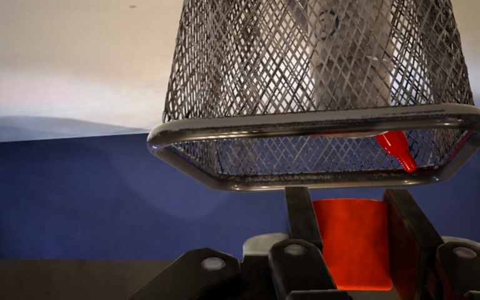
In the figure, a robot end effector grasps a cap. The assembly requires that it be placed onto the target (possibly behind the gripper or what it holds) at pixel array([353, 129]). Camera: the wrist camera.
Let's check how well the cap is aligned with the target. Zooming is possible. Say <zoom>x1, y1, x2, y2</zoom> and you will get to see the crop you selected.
<zoom>190, 20, 470, 300</zoom>
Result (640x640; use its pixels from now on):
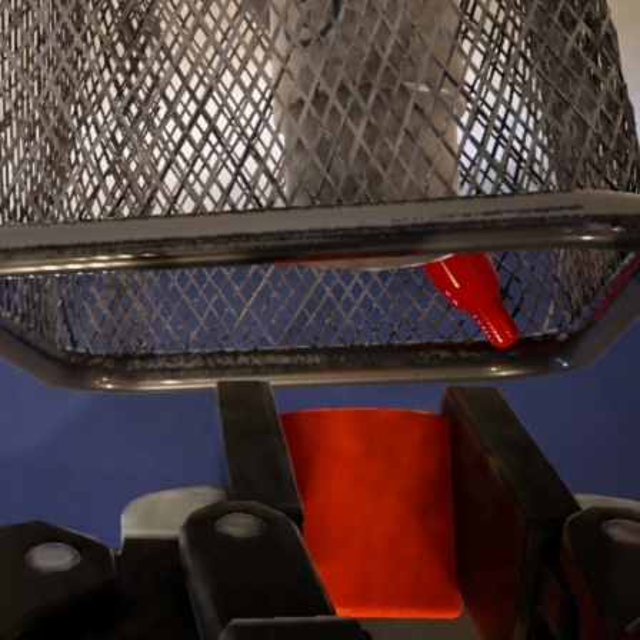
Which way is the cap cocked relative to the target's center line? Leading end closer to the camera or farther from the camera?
farther
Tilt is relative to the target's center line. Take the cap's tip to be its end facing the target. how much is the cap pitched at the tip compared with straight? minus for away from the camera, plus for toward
-2°
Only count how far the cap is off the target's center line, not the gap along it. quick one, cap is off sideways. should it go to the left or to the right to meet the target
to the right
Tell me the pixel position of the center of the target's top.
(374, 251)
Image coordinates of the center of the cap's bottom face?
(349, 423)
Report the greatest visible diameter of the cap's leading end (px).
205
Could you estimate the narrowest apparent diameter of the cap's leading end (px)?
29
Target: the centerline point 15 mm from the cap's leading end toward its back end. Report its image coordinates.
(353, 536)
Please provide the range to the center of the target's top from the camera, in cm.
17.7 cm
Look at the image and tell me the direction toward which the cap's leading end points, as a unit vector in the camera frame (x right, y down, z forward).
[0.01, -0.97, 0.24]
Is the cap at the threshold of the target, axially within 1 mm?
no
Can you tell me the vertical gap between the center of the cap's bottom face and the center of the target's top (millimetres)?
23
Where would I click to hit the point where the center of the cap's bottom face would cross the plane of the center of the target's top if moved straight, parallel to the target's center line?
(341, 254)
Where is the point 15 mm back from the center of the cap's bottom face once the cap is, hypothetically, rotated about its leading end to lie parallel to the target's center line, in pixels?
(354, 536)
